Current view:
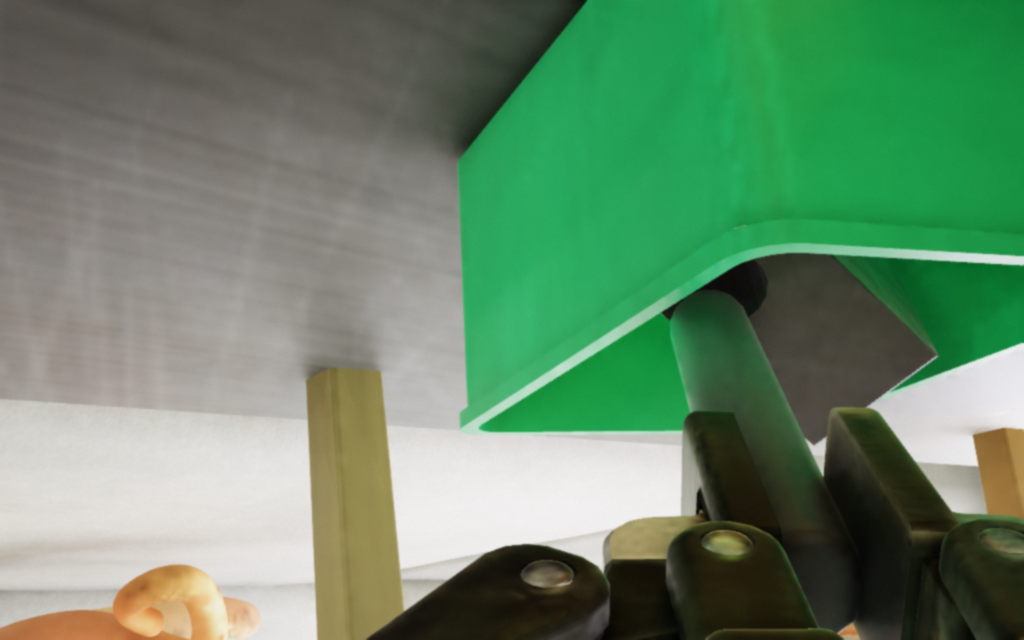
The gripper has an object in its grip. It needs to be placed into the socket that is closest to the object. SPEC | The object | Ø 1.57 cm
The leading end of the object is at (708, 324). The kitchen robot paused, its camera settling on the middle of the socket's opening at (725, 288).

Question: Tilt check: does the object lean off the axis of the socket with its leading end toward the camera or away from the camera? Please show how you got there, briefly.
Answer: If it were straight, the object would be seen about 32° from end-on
It's seen about 19° from end-on
Its back end leans 32 - 19 = 13° toward the camera, so its leading end points away from the camera
=> away
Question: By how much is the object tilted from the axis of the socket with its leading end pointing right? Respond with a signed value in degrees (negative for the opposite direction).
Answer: -3
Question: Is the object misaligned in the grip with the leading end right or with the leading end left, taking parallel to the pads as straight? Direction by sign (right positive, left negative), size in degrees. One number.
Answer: 1
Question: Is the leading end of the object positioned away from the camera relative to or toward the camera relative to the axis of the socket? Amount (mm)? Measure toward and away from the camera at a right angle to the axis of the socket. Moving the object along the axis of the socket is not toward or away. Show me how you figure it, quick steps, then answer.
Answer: Leading end at (708, 324), socket at (725, 288)
Gap along the axis ≈ 5.8 mm
Pushed straight in, it lands at (704, 309)
Its miss has a component of 16.0 px away from the camera
Scale that way ≈ 4.12 px/mm
Offset = 16.0 / 4.12 = 3.9 mm
=> 3.9 mm away
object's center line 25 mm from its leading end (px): (723, 366)
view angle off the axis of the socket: 31°
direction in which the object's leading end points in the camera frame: [0.04, -0.31, 0.95]
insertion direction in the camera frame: [0.02, -0.52, 0.85]
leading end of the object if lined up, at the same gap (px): (729, 303)
